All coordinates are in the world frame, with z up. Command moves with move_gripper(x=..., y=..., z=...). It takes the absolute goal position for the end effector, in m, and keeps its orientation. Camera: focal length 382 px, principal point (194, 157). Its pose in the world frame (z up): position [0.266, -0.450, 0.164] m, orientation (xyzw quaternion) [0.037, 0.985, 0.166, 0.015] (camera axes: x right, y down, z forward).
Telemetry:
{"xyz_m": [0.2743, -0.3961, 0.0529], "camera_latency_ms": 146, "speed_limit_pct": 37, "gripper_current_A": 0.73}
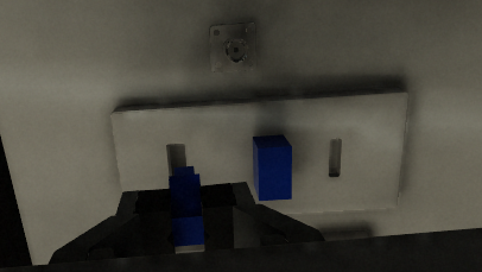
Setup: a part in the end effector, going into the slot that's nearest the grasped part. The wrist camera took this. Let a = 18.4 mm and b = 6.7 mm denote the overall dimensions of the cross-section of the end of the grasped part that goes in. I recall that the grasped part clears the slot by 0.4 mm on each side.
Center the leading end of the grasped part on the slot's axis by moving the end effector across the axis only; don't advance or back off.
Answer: move_gripper(x=0.2789, y=-0.3961, z=0.0529)
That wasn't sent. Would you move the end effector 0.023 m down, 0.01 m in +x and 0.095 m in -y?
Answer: move_gripper(x=0.2843, y=-0.4911, z=0.0299)
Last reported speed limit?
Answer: 37%
